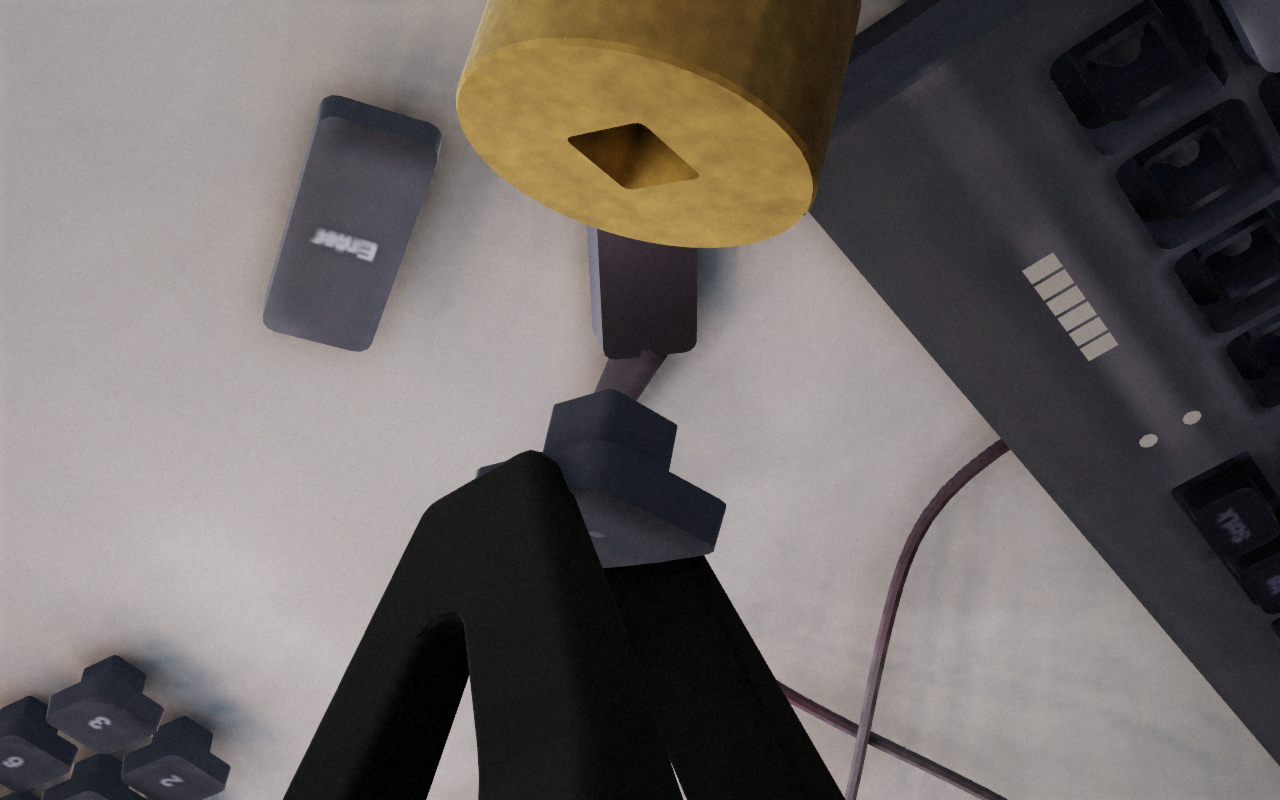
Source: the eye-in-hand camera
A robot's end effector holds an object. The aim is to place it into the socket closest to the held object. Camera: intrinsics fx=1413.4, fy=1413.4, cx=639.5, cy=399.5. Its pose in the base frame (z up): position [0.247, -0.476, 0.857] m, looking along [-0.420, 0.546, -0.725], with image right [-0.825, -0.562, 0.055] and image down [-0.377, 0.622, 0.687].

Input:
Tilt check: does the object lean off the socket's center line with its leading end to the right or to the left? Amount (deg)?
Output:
3° left
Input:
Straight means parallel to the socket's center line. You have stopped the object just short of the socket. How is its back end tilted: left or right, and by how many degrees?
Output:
Right, 3°
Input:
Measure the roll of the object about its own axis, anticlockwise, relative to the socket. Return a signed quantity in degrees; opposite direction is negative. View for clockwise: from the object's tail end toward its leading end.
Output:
8
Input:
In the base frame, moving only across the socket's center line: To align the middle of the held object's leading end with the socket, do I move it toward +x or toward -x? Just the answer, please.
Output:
+x
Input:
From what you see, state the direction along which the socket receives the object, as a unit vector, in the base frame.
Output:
[0.00, -0.53, -0.85]
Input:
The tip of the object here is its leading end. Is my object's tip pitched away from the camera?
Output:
Yes.
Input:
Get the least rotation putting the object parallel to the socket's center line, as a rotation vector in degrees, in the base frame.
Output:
[-6, 1, 0]
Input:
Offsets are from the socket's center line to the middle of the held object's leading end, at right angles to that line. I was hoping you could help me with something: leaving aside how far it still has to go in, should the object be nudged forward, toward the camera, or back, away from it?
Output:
forward
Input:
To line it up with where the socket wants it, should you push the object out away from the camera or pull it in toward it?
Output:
Pull in
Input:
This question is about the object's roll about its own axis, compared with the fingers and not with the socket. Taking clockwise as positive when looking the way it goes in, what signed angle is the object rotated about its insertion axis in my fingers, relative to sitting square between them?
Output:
-2°
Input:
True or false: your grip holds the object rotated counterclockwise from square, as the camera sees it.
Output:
True
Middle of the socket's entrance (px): [633, 157]
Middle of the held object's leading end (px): [615, 416]
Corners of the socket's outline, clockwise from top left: [563, 138], [640, 121], [703, 177], [626, 190]
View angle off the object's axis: 67°
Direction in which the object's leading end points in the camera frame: [0.18, -0.89, 0.41]
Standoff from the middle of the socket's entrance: 24.0 mm
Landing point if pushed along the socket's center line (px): [678, 187]
